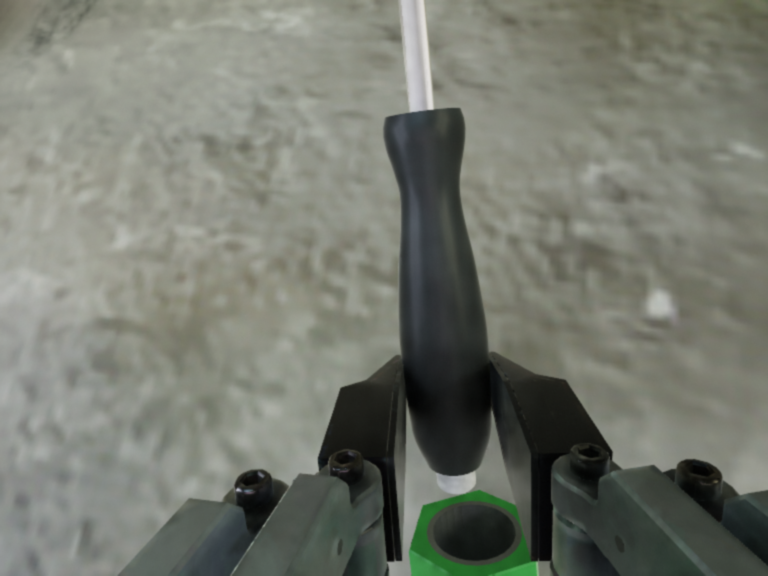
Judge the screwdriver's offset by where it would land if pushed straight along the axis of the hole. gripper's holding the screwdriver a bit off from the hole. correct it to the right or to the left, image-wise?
to the right
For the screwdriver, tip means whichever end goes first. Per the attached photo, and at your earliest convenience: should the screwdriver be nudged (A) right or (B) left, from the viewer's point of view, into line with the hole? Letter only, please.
A
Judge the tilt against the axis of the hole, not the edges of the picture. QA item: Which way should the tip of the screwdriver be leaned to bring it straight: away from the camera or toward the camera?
The tip should be leaned 2.9° toward the camera.
